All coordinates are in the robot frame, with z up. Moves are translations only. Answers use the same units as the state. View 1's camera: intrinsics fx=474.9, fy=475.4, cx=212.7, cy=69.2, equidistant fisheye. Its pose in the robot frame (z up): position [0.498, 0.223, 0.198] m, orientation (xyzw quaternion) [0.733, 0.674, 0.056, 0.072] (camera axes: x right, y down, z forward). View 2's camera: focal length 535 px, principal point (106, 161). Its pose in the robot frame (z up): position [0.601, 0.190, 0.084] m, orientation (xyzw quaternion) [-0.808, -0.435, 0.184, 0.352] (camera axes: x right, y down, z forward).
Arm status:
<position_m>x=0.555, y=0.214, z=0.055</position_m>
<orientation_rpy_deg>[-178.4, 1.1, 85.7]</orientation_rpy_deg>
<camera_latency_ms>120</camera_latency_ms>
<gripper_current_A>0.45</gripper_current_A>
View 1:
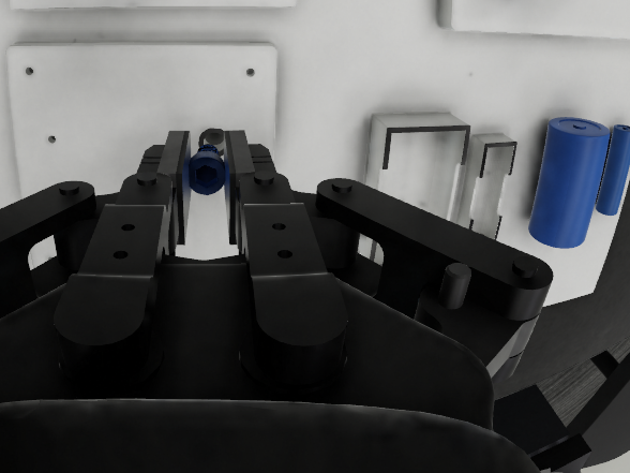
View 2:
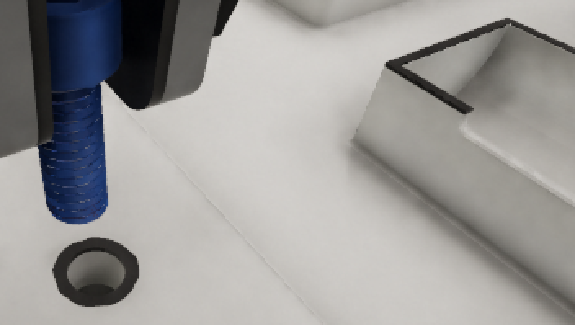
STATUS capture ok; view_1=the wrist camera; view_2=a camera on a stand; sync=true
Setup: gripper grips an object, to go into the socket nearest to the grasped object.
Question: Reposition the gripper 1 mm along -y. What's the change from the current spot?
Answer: x=0.000, y=-0.001, z=0.000
